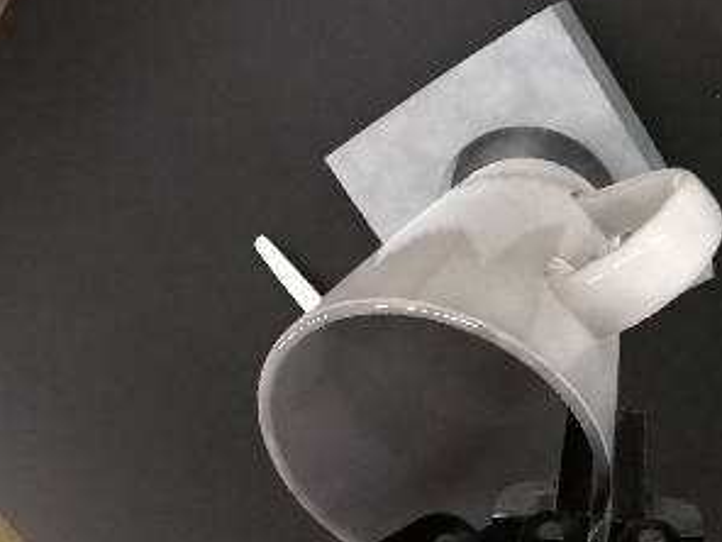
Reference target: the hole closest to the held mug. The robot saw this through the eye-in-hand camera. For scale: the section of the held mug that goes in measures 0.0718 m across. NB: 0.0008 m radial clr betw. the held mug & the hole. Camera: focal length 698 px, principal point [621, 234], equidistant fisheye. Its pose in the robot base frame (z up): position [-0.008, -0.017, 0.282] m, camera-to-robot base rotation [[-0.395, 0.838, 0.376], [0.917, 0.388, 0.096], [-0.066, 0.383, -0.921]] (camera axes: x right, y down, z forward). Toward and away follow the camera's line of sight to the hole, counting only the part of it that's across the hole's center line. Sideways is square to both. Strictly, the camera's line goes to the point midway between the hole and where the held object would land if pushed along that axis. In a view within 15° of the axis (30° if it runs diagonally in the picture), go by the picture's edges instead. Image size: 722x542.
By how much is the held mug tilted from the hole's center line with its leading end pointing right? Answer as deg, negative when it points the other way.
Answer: 1

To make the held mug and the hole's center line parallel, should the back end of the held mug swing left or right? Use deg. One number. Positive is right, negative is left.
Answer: 1

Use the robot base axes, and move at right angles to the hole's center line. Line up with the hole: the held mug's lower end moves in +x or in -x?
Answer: -x

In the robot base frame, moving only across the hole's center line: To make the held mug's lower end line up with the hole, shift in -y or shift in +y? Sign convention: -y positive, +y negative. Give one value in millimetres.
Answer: 4.3

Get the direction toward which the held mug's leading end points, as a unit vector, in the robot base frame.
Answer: [0.00, 0.01, -1.00]

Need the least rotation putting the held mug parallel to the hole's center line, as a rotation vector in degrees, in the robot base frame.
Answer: [-1, 0, 0]

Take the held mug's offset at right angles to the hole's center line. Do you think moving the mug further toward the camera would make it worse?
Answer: No

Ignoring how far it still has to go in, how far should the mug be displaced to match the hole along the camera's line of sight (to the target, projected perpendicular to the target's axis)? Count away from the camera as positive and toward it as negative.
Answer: -7.0 mm

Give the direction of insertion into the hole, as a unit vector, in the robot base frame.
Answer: [0.00, 0.00, -1.00]
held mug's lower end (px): [530, 243]
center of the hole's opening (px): [528, 219]
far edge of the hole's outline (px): [492, 294]
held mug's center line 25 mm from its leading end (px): [516, 271]
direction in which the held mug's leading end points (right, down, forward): [0.08, -0.38, 0.92]
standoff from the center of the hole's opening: 3.1 mm
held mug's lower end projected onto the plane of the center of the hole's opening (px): [531, 240]
